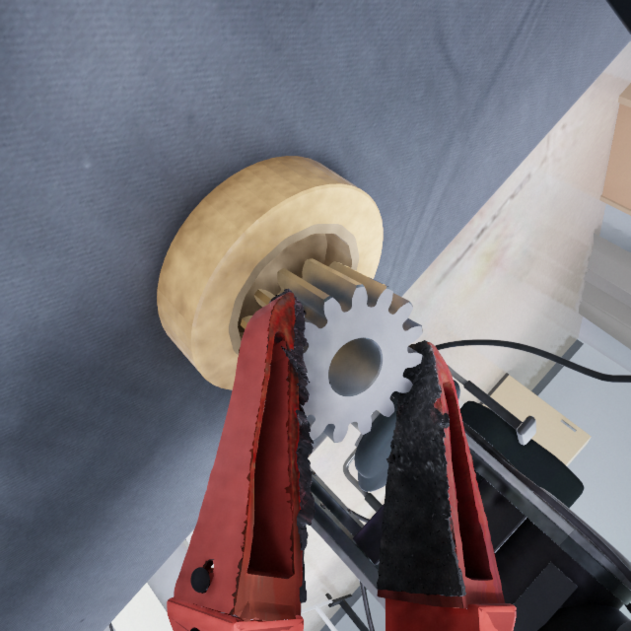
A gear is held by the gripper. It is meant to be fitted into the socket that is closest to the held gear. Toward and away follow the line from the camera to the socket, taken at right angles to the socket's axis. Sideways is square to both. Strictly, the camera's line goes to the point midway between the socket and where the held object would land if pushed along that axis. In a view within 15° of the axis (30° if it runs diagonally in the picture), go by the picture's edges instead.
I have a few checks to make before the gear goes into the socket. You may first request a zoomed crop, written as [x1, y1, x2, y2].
[160, 120, 450, 410]
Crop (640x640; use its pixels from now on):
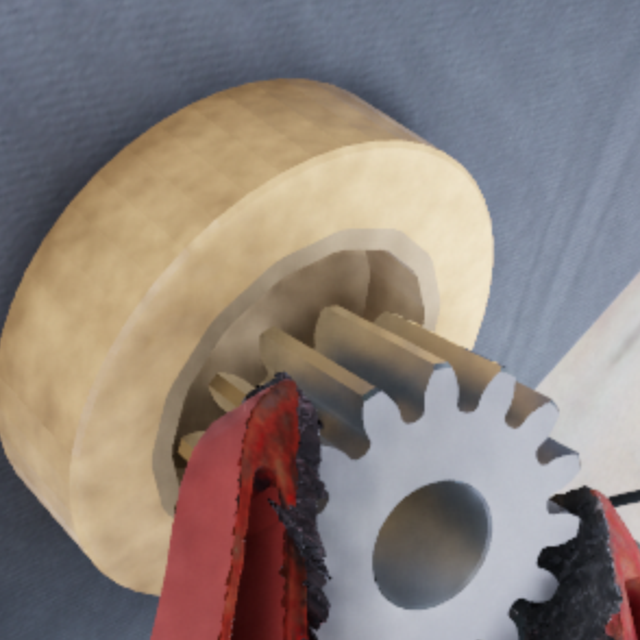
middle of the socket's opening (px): (306, 390)
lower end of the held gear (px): (327, 465)
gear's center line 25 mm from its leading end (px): (432, 545)
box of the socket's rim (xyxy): [173, 249, 422, 518]
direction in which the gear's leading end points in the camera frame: [-0.48, -0.33, 0.81]
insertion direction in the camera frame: [-0.65, -0.57, 0.51]
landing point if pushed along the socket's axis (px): (271, 414)
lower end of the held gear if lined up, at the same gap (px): (362, 439)
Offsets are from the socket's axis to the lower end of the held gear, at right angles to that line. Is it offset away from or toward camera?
Toward
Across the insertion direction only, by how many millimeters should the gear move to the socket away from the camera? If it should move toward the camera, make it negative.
+2.5 mm
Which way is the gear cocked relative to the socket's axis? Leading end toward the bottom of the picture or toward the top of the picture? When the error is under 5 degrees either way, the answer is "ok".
ok
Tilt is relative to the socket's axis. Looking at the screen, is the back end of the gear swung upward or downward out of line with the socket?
upward
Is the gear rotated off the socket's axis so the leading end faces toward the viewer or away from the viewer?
away
